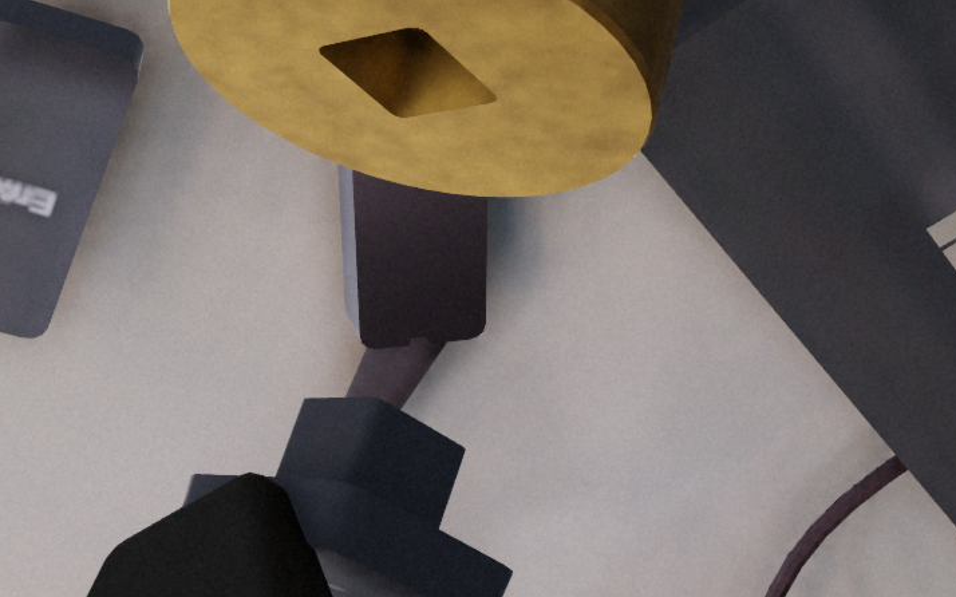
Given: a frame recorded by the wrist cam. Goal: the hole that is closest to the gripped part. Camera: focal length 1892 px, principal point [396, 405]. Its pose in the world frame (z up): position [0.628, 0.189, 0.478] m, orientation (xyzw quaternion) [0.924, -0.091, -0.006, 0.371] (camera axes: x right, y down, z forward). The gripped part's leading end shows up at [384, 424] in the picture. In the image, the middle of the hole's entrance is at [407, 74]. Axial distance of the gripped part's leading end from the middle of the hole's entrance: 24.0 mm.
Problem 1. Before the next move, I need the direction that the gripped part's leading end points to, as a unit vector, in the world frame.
[0.44, 0.41, -0.80]
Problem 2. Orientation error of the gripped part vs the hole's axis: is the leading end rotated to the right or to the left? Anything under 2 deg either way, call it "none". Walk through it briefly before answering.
Leading end at [384, 424]
10 mm back along its center line: [335, 563]
If it were straight, that would be at [345, 564]
The difference has a component of 10.2 px to the left
At about 15.31 px/mm, that's 10.2 / 15.31 = 0.7 mm
Its back end leans asin(0.7 / 10) = 4° that way, so its leading end points to the right
Answer: Right
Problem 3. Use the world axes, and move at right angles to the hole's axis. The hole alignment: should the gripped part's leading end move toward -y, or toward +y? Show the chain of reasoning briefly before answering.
Move to the right ≈ -4.9 mm, along [0.90, -0.37, 0.22]
Move further from the camera ≈ -3.2 mm, along [-0.23, -0.85, -0.48]
y: -4.9 × -0.37 + -3.2 × -0.85 = 4.5 mm
Answer: +y
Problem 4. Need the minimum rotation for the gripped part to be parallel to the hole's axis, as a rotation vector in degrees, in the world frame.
[-2, 5, 1]
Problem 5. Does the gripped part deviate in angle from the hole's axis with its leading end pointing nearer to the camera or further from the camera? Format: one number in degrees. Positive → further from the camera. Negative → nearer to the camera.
-4
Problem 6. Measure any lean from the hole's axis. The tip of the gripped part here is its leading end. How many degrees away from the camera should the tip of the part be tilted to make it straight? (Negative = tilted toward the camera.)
4°
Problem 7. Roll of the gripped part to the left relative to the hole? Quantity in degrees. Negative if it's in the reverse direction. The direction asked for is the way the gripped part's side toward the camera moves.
+8
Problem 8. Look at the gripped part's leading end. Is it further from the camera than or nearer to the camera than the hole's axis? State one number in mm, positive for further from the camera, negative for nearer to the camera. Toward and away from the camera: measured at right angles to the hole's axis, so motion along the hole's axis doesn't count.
+3.2
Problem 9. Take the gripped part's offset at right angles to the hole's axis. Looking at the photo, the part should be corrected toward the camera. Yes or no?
Yes
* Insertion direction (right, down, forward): [0.25, -0.91, 0.33]
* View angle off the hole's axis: 61 deg
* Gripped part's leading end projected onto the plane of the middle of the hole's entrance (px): [469, 115]
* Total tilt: 5 deg
